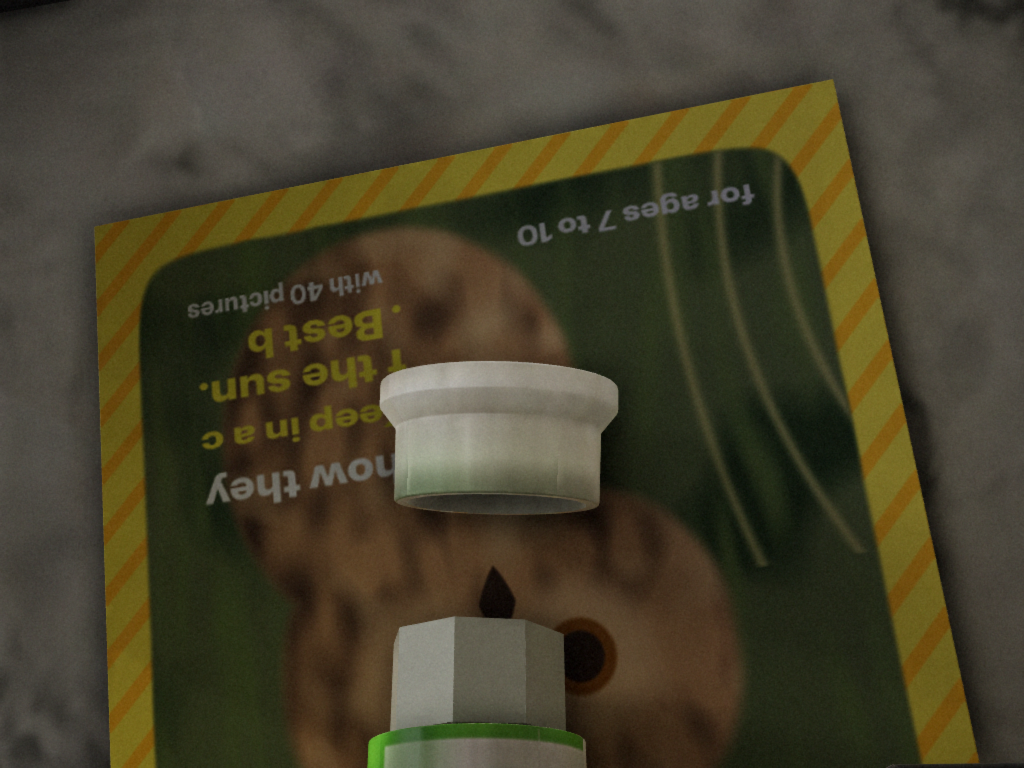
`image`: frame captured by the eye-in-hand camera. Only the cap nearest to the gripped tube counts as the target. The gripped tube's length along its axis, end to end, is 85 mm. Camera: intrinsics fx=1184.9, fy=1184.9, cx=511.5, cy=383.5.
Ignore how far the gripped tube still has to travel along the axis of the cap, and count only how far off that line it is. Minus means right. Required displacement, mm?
-2.2 mm

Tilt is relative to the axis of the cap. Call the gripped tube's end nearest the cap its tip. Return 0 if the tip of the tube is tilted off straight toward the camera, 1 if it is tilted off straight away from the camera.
1

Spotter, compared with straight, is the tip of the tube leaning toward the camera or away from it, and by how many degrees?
Away from the camera, 15°

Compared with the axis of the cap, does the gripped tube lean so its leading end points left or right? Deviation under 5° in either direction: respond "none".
none

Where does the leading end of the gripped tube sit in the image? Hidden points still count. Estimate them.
[477, 638]

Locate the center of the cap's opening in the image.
[496, 504]

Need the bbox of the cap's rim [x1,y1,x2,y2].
[407, 494, 585, 513]

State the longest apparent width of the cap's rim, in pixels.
178

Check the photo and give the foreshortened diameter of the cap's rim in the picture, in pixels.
19

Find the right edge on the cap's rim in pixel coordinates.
[587, 506]

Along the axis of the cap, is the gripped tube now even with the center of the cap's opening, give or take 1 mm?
No

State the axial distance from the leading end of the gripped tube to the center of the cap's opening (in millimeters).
18.5

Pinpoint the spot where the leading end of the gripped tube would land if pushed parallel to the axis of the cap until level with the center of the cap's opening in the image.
[480, 504]
